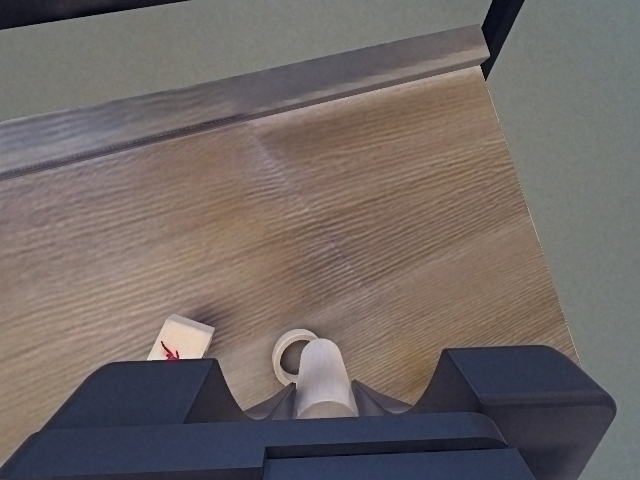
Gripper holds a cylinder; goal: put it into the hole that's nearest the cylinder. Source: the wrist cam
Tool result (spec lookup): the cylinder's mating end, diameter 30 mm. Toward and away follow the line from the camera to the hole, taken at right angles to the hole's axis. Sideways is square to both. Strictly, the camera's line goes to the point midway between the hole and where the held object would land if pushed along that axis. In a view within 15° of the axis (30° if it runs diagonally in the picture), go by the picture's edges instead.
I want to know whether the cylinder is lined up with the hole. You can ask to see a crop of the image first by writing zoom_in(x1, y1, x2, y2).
zoom_in(220, 280, 420, 480)
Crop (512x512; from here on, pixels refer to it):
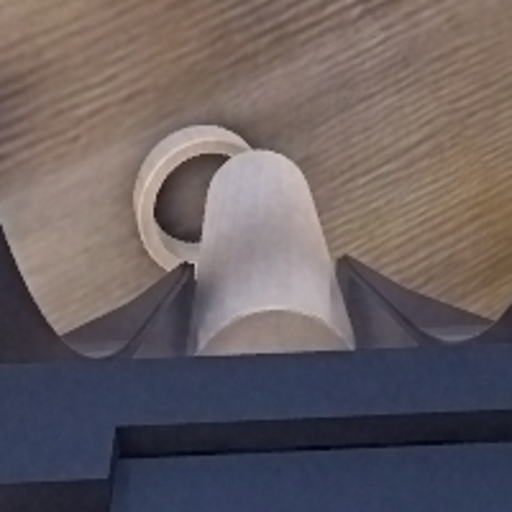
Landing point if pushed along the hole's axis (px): [245, 183]
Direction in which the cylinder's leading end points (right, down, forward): [-0.02, 0.08, 1.00]
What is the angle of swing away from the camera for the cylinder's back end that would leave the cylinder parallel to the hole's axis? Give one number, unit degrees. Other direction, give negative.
+9
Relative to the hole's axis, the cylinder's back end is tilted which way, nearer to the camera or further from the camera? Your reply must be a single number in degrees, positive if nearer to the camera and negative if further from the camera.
+9
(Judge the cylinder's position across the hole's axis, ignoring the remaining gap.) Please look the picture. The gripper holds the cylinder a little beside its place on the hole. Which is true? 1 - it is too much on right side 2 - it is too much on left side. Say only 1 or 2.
1
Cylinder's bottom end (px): [258, 203]
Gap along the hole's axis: 16 mm
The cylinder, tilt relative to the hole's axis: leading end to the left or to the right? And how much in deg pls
Right, 11 deg
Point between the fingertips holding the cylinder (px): [262, 277]
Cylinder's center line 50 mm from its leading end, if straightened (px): [318, 289]
